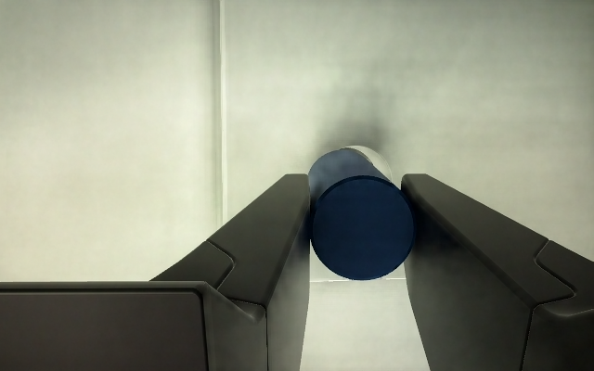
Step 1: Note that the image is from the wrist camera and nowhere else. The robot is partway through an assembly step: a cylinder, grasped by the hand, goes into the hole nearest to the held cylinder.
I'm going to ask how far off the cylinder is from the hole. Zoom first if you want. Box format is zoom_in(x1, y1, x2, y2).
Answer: zoom_in(210, 70, 480, 340)
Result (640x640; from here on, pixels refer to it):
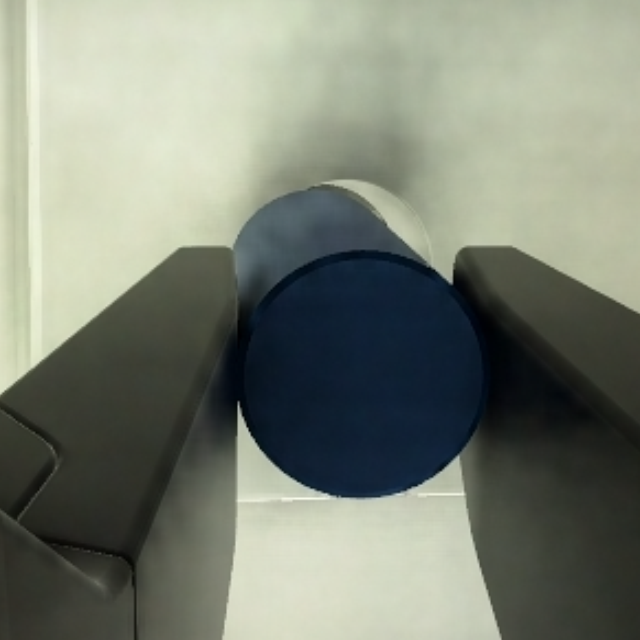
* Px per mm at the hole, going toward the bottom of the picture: 10.1
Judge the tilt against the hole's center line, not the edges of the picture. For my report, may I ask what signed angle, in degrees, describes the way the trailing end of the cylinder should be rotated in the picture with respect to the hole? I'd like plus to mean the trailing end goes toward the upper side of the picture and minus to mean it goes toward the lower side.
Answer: +6°
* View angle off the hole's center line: 12 deg
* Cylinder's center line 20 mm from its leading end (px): [328, 306]
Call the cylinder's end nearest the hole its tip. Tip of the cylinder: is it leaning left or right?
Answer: Right.
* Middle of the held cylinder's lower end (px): [313, 274]
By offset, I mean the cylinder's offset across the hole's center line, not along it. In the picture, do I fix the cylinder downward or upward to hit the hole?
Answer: Fix it upward in the picture.
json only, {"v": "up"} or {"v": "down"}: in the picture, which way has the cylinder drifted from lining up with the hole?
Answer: {"v": "down"}
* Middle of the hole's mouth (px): [346, 264]
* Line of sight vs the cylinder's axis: 9 deg
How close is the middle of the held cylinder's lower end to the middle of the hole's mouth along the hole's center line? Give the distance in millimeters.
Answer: Unclear when looking along the axis: about 0 to 12 mm. A look from the side would settle it.
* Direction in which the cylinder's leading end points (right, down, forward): [0.00, -0.13, 0.99]
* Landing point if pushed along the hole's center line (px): [301, 272]
